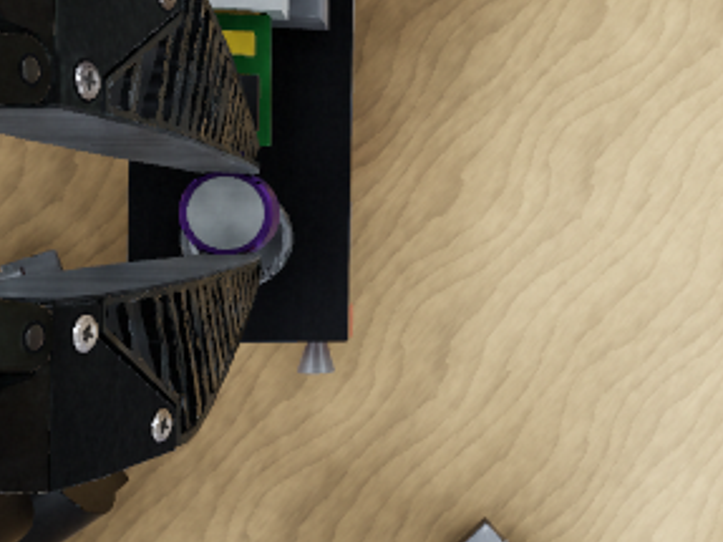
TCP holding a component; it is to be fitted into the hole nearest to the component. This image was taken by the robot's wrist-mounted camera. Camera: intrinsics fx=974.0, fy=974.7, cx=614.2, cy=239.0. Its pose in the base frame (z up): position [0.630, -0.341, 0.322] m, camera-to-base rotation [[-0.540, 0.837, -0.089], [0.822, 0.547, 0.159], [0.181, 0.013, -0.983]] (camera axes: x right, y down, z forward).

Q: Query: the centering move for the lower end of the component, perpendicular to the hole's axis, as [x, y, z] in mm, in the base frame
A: [5.5, 0.9, 0.0]
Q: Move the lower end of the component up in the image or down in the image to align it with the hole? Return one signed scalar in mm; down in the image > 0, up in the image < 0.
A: 5.1
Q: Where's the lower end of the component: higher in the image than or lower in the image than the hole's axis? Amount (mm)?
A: higher, 5.1 mm
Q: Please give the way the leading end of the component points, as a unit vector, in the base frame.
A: [0.00, 0.00, -1.00]
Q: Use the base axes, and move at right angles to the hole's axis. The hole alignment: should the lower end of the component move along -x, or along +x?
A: +x
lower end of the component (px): (235, 213)
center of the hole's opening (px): (235, 237)
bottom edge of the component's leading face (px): (235, 256)
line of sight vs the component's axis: 11°
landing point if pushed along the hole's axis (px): (245, 214)
